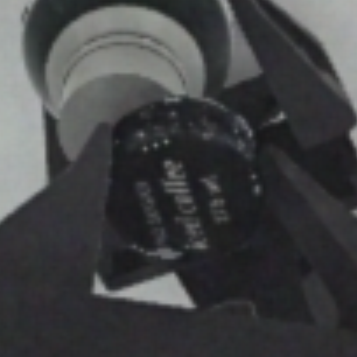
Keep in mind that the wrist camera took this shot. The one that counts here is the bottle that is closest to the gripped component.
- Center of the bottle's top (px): [122, 131]
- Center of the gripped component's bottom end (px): [178, 156]
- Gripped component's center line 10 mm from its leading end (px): [181, 181]
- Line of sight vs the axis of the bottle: 33°
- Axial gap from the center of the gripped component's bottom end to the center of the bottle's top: 4 mm
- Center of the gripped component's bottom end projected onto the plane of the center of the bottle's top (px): [178, 146]
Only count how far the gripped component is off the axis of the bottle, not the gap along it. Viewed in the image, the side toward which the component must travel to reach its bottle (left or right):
Left
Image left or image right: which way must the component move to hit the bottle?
Image left
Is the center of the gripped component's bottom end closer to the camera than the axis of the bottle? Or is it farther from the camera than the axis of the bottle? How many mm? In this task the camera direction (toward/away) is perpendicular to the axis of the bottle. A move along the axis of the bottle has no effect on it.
5 mm farther
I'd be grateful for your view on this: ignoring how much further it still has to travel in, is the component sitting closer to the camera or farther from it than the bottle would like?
farther
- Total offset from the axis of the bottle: 15 mm
